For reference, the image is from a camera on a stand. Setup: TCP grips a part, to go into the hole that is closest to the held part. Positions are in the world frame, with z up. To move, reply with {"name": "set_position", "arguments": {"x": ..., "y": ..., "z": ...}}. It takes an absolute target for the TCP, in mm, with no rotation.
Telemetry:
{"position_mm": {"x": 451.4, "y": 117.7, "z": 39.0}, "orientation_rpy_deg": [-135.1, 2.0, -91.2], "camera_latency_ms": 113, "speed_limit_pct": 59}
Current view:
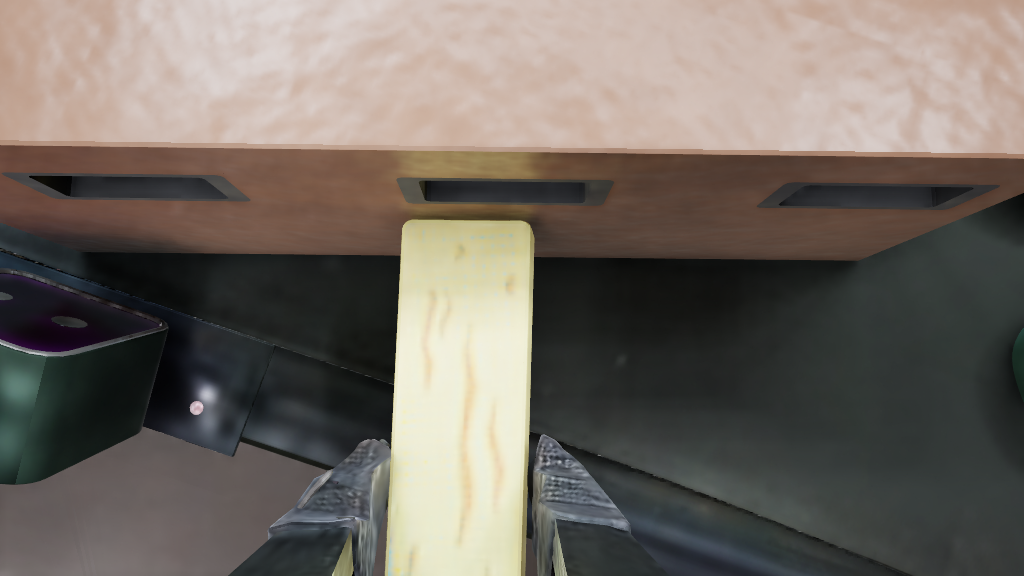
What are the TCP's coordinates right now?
{"x": 451.4, "y": 117.7, "z": 39.0}
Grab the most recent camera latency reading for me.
113 ms
